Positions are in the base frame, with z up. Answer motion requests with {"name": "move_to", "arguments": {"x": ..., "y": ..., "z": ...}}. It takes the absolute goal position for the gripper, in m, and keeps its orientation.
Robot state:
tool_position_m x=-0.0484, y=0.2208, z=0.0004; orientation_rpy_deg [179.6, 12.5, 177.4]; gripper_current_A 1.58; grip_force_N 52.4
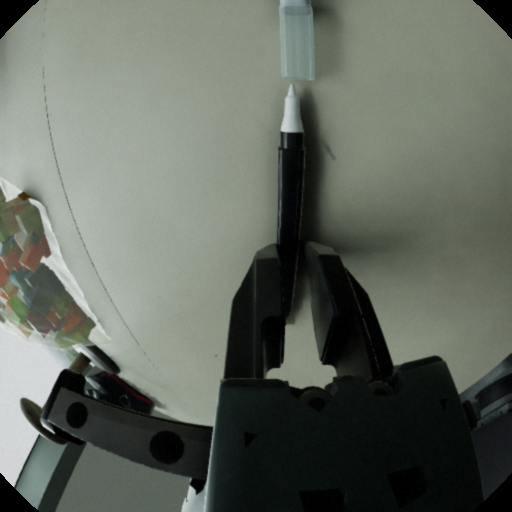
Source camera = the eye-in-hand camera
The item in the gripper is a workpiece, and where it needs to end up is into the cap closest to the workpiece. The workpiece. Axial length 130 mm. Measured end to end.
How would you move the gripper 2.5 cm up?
{"name": "move_to", "arguments": {"x": -0.0484, "y": 0.2208, "z": 0.0254}}
